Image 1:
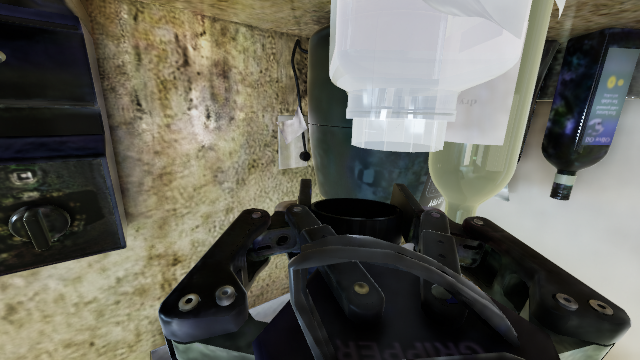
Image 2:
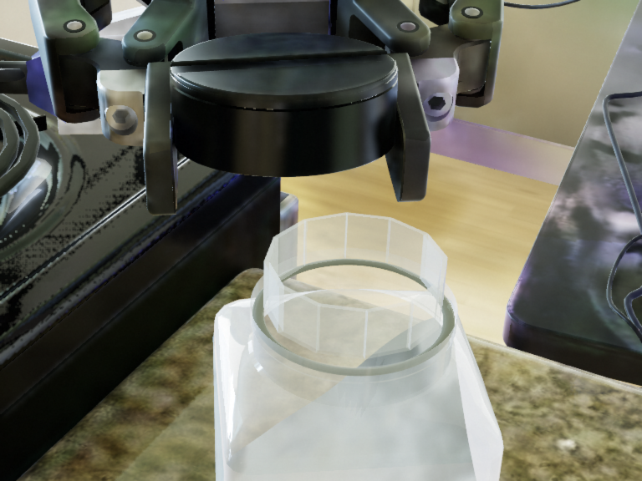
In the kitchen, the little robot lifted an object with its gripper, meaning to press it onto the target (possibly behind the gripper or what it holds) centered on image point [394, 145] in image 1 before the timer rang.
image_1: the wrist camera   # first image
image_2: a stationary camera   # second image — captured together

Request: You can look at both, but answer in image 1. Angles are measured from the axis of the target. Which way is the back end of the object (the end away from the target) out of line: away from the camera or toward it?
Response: Toward it
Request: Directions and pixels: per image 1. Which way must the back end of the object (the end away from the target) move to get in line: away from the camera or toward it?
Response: Away from the camera
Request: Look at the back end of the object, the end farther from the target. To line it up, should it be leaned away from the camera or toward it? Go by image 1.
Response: Away
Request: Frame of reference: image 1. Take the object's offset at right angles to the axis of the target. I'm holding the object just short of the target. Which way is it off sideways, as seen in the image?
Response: Left.
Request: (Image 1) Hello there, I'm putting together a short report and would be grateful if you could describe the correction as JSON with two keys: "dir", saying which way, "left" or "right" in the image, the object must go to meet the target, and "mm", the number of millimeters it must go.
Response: {"dir": "right", "mm": 19}
